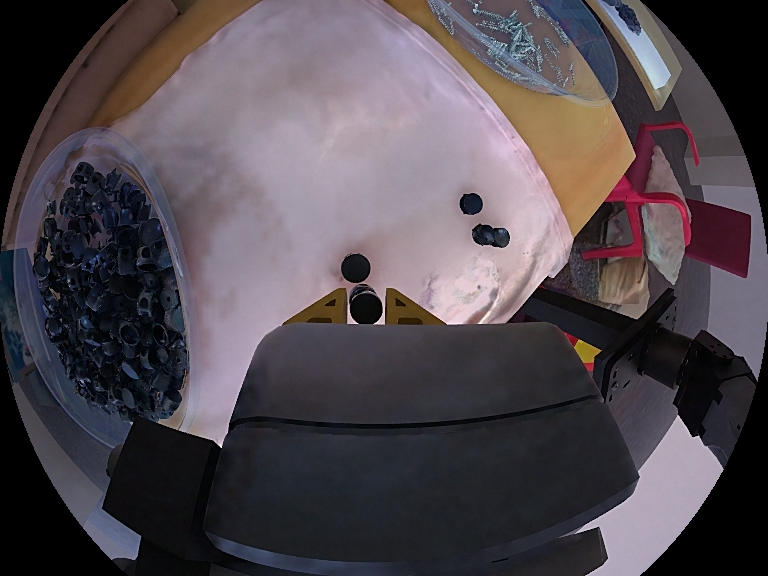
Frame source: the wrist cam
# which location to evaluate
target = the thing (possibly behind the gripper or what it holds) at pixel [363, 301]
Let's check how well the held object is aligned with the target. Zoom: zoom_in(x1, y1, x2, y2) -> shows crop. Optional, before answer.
zoom_in(310, 240, 410, 340)
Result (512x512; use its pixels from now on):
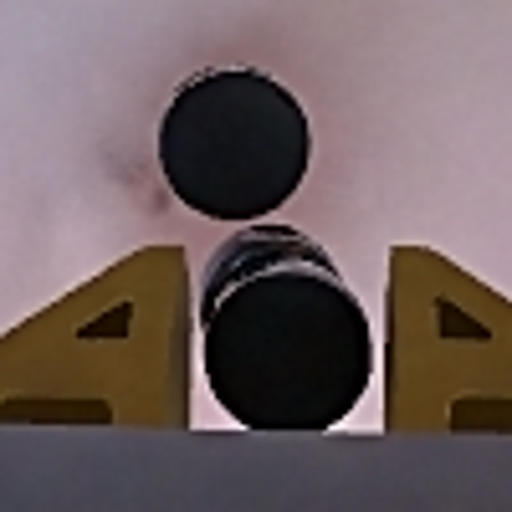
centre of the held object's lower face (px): (286, 336)
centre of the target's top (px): (275, 313)
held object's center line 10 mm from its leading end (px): (288, 357)
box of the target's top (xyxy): [201, 240, 349, 385]
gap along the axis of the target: 8.6 mm
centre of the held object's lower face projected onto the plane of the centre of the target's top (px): (278, 315)
